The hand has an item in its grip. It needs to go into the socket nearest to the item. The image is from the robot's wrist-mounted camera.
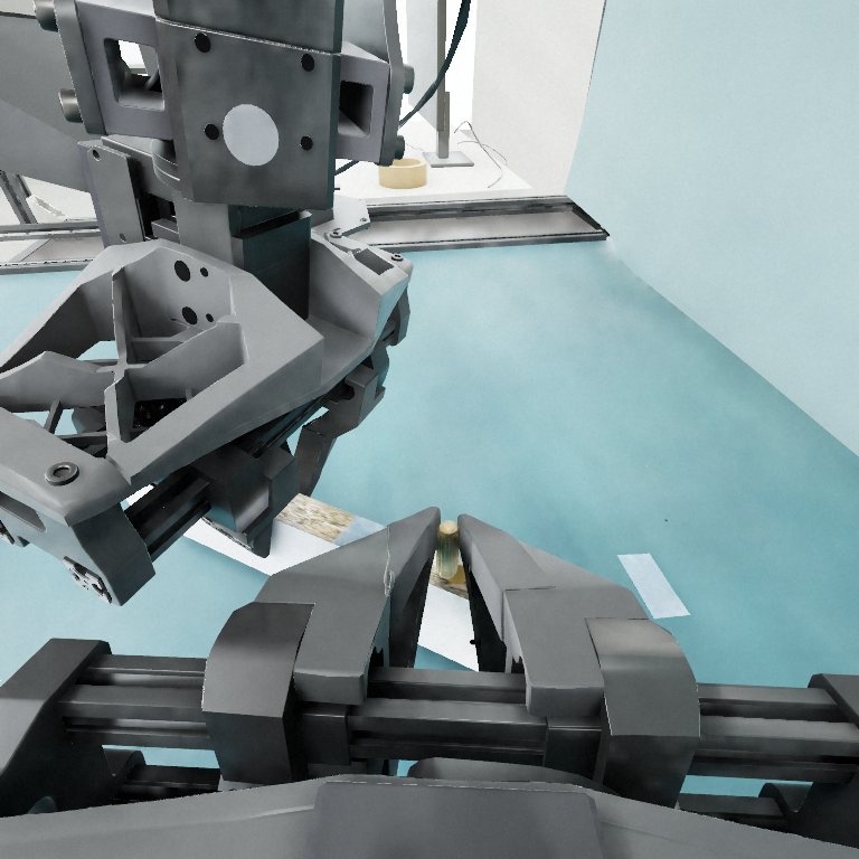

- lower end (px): (446, 571)
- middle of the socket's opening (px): (456, 574)
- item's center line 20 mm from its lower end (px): (448, 536)
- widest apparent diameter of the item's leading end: 20 px
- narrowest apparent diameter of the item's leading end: 17 px
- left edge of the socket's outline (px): (445, 573)
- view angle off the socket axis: 32.4°
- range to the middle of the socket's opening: 17.9 cm
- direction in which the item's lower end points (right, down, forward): [-0.01, 0.79, 0.61]
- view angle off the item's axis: 35.6°
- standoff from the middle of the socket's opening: 1.2 mm
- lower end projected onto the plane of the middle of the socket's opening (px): (446, 573)

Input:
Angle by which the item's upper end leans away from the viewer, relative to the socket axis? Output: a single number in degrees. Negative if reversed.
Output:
3.1

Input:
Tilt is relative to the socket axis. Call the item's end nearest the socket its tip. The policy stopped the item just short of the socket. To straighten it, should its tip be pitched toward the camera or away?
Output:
Its tip should be pitched away from the camera.

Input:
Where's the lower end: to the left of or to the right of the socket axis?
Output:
left

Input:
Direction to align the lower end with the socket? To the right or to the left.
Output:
right
